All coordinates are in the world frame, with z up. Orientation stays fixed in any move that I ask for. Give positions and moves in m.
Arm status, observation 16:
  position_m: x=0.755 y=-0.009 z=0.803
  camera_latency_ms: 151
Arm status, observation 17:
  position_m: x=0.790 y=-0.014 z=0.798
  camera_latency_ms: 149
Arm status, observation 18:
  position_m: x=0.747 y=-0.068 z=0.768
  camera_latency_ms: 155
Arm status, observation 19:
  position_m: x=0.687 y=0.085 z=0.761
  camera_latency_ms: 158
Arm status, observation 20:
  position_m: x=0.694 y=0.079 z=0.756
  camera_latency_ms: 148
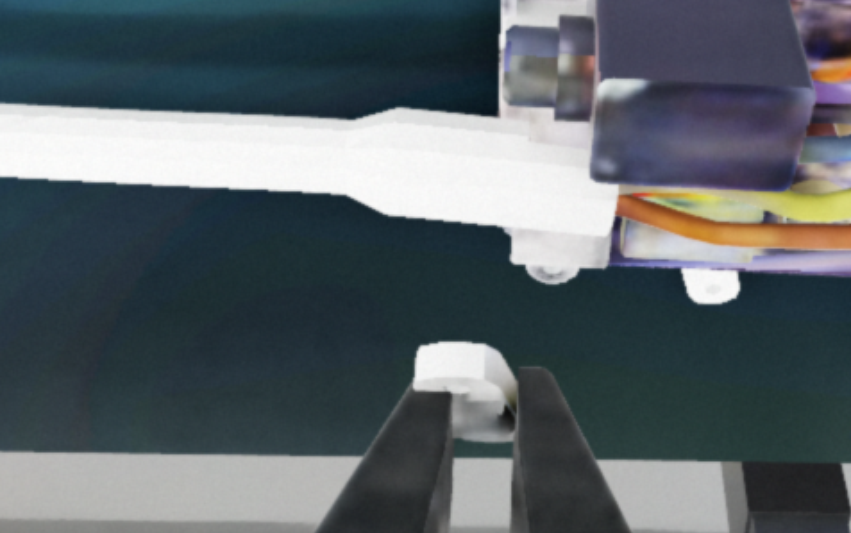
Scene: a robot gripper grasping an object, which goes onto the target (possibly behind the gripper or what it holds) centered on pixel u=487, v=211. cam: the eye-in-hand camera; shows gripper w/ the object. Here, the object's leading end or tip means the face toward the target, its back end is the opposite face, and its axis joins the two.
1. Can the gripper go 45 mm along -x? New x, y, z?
x=0.649 y=0.079 z=0.756
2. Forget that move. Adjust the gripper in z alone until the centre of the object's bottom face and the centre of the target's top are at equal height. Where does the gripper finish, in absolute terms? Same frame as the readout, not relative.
x=0.694 y=0.079 z=0.738
